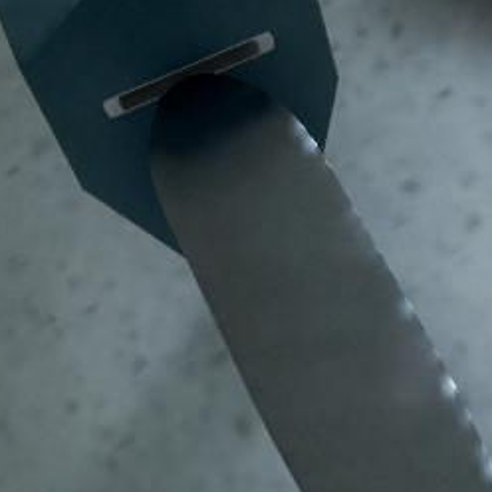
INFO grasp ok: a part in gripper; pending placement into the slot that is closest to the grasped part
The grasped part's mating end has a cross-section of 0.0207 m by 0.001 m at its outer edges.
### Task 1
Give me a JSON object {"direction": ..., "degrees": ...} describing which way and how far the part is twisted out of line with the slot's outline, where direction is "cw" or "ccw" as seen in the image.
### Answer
{"direction": "cw", "degrees": 7}

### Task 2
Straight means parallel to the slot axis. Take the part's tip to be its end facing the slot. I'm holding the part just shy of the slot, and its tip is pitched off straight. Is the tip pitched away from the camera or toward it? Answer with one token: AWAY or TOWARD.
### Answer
TOWARD
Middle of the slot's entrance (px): (190, 74)
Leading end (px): (190, 78)
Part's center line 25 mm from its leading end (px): (249, 193)
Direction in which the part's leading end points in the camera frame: [-0.41, -0.74, 0.54]
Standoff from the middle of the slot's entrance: 1.0 mm
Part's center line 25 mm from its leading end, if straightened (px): (246, 184)
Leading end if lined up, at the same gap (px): (192, 78)
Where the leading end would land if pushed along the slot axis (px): (188, 74)
